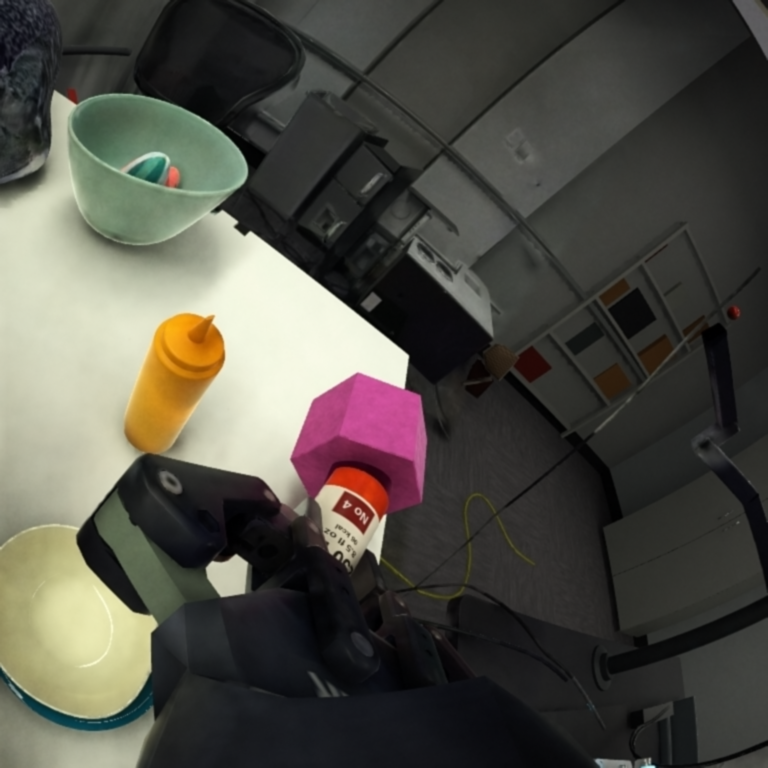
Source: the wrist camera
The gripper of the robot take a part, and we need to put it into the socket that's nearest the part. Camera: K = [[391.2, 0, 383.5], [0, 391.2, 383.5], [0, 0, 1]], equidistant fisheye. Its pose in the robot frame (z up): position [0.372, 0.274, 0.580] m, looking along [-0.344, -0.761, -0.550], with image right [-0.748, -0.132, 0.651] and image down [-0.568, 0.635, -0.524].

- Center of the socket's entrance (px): (356, 483)
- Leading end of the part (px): (359, 488)
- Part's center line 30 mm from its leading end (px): (330, 535)
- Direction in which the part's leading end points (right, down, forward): [0.38, -0.53, 0.76]
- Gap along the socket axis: 9.3 mm
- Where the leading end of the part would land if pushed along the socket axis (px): (362, 473)
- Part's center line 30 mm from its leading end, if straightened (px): (348, 542)
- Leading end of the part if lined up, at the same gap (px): (353, 497)
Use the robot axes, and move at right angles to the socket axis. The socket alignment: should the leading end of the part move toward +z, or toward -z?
-z
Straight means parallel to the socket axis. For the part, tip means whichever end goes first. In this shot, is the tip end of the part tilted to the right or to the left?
It's tilted to the right.
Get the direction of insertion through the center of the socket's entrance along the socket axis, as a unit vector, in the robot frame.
[0.00, -1.00, 0.00]
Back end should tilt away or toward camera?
away
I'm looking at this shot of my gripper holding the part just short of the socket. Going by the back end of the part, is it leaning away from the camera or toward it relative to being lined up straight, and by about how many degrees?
Toward the camera, 2°
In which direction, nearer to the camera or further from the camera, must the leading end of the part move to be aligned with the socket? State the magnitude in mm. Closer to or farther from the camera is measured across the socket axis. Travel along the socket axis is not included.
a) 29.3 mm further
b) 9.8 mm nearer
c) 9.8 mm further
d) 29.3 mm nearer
c
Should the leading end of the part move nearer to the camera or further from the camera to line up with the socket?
Further
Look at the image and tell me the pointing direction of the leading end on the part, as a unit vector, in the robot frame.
[-0.25, -0.96, 0.11]
